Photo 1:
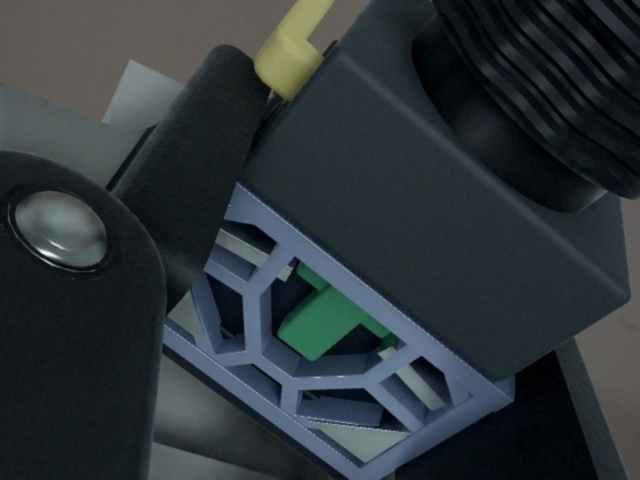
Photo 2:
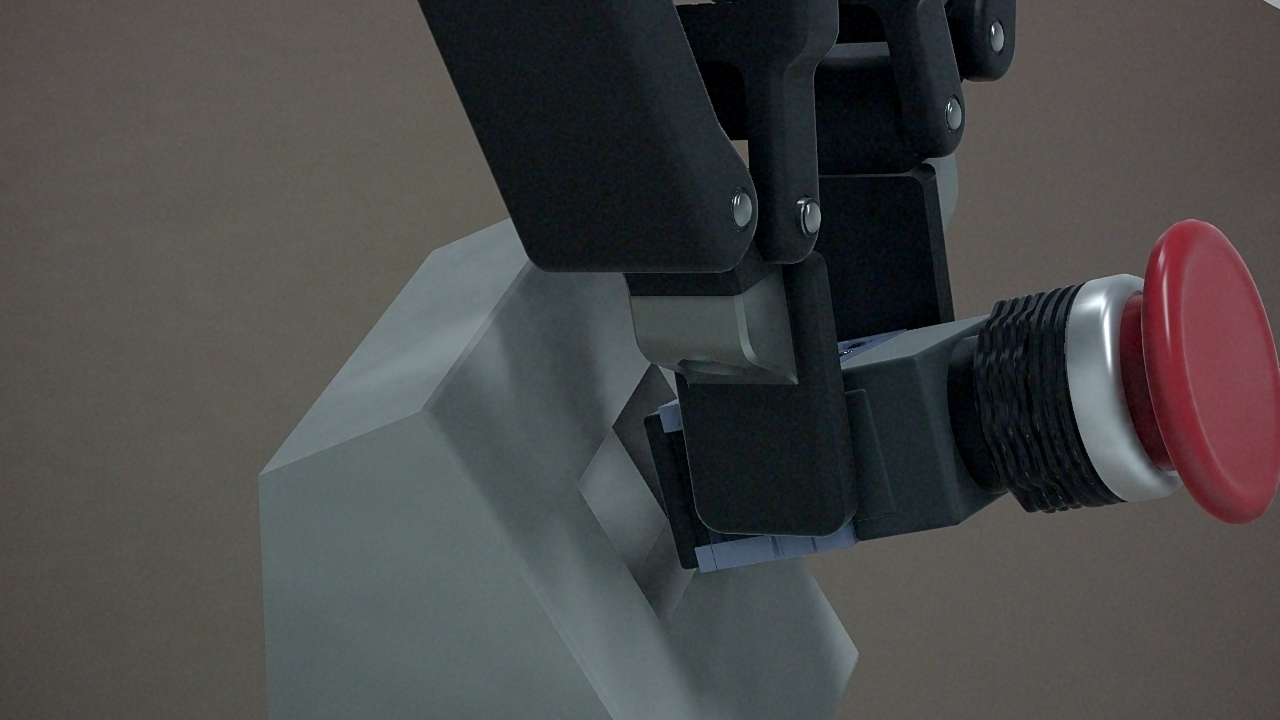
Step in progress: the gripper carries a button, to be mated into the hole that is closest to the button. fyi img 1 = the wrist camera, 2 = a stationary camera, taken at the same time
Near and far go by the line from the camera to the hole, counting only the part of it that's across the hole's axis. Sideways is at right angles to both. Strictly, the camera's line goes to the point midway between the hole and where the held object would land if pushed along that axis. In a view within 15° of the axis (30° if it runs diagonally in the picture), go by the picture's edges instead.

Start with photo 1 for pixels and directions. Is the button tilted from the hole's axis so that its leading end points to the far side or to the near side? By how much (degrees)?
9 degrees to the near side
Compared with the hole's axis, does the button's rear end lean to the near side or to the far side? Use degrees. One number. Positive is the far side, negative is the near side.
9
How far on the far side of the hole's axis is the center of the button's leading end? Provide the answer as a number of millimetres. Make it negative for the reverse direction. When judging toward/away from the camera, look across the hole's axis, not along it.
0
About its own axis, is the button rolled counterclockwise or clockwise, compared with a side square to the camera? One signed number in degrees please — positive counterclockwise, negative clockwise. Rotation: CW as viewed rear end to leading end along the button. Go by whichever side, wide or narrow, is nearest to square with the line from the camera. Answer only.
14
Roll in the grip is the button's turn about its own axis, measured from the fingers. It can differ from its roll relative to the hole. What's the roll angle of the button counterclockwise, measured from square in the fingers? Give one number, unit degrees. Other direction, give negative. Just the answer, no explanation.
-7
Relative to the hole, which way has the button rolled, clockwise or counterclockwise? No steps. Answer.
clockwise
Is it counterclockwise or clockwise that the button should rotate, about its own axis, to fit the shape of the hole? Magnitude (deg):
18 degrees counterclockwise
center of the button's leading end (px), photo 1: (261, 341)
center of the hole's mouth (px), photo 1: (230, 370)
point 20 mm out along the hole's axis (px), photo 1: (303, 303)
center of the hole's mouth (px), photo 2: (659, 490)
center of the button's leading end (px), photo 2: (716, 465)
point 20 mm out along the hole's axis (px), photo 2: (777, 446)
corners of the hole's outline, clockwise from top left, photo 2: (653, 358), (735, 494), (664, 628), (576, 485)
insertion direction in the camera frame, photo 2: [-0.82, 0.32, 0.47]
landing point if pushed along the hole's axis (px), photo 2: (658, 487)
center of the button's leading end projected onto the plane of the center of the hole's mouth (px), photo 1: (228, 372)
